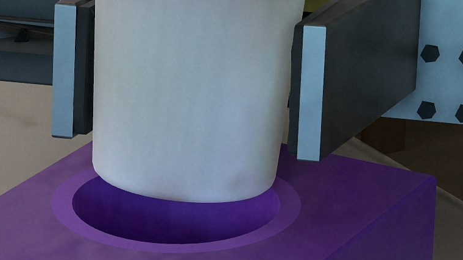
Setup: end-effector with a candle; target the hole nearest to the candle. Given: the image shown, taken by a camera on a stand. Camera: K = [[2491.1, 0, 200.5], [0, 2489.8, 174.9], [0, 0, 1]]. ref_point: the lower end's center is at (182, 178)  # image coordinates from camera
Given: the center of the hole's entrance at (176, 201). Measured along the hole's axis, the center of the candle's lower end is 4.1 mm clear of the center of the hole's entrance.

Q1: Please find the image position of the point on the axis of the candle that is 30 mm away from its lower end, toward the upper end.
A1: (197, 22)
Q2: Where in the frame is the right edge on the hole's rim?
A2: (280, 202)
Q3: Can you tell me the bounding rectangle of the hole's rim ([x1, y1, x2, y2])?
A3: [71, 162, 279, 244]
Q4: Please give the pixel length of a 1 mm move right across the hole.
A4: 5.4
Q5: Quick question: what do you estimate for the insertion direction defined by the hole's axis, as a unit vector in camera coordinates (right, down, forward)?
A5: [-0.01, 0.92, 0.38]
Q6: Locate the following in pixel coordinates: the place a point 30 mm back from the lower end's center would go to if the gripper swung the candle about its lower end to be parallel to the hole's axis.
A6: (184, 26)
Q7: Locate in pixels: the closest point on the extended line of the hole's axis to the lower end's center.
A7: (176, 181)
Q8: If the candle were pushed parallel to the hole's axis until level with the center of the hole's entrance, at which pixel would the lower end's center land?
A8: (182, 198)
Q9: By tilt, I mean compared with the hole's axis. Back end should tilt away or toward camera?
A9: toward
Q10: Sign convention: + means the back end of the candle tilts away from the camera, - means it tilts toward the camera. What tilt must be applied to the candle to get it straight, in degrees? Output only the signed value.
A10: -6
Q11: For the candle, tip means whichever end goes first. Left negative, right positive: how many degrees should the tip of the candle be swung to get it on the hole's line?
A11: 5°
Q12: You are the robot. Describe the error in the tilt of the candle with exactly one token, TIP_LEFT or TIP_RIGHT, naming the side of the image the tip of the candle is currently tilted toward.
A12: TIP_LEFT
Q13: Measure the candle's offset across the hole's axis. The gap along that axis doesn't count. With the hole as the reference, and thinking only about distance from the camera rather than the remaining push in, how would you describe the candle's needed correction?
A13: Closer to the camera
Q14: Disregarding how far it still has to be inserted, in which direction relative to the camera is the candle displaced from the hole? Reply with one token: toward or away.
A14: away
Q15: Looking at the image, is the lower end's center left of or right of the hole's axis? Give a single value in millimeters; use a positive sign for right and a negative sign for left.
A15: 1.2
